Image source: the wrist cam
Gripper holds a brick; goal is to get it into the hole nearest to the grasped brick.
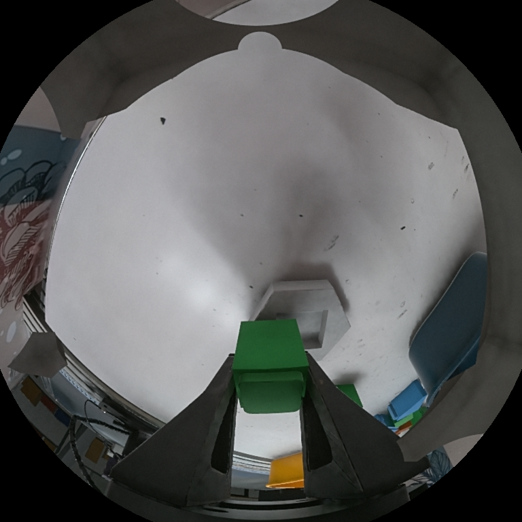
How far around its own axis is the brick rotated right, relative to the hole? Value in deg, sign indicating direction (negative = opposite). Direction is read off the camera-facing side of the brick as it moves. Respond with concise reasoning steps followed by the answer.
Across its leading end, its midline runs from (243, 342) to (295, 340)
Matched to the hole, that would run from (243, 341) to (295, 340)
So it's rolled about 1° left
Final answer: -1
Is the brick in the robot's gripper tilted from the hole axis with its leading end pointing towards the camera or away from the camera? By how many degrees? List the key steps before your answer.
If it were straight, the brick would be seen about 42° from end-on
It's seen about 39° from end-on
Its tail end leans 42 - 39 = 3° towards the camera, so its leading end points away from the camera
Final answer: 3 deg away
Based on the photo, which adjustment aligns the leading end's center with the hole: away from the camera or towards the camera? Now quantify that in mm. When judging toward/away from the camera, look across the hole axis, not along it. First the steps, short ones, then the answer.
Leading end at (269, 341), hole at (301, 332)
Gap along the axis ≈ 9.1 mm
Pushed straight in, it lands at (268, 332)
Its miss has a component of 5.5 px towards the camera
Scale that way ≈ 1.16 px/mm
Offset = 5.5 / 1.16 = 4.7 mm
Final answer: 4.7 mm away
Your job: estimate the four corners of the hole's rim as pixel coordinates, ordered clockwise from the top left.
(276, 312), (328, 309), (321, 348), (275, 351)
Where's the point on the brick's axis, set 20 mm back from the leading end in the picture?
(270, 364)
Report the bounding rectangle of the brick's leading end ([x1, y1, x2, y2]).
[240, 318, 296, 360]
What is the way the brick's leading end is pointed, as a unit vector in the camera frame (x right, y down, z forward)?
[0.01, -0.26, 0.97]
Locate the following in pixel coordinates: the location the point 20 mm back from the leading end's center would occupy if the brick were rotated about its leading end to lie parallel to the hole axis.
(270, 365)
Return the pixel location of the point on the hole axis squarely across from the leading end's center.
(303, 341)
